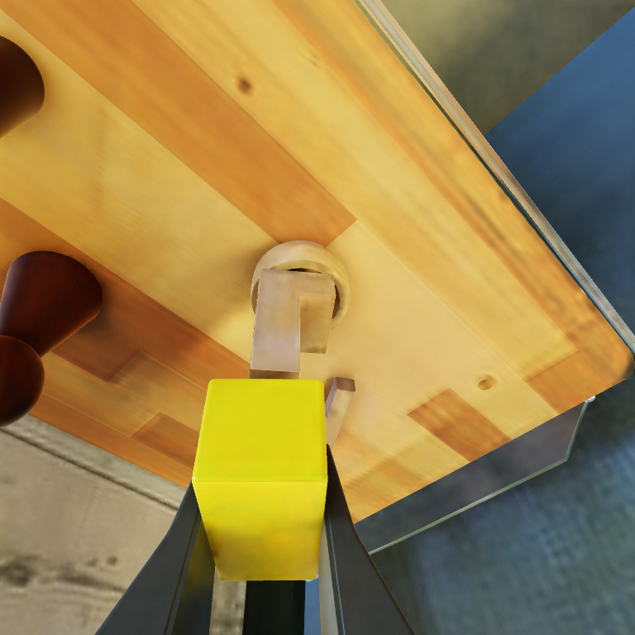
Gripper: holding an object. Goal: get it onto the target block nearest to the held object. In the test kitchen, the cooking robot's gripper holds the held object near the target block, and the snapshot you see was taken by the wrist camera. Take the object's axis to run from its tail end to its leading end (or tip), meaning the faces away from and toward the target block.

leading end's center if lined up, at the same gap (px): (270, 441)

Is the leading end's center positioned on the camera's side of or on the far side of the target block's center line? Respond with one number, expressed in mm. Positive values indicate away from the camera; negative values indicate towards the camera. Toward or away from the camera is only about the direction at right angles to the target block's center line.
0
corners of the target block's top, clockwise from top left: (249, 369), (301, 372), (293, 436), (247, 434)
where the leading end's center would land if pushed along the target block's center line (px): (271, 405)

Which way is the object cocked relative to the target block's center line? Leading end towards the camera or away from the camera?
towards

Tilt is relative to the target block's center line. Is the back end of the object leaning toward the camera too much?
No

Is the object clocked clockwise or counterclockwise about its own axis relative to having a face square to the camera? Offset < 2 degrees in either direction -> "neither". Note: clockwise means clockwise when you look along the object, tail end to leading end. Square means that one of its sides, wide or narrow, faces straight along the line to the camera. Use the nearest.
counterclockwise

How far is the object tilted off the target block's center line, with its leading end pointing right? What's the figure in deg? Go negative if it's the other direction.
0
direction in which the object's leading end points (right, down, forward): [-0.02, -0.69, 0.72]
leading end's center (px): (269, 441)

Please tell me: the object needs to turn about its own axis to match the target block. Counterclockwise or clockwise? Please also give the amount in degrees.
clockwise, 4 degrees
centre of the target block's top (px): (272, 405)
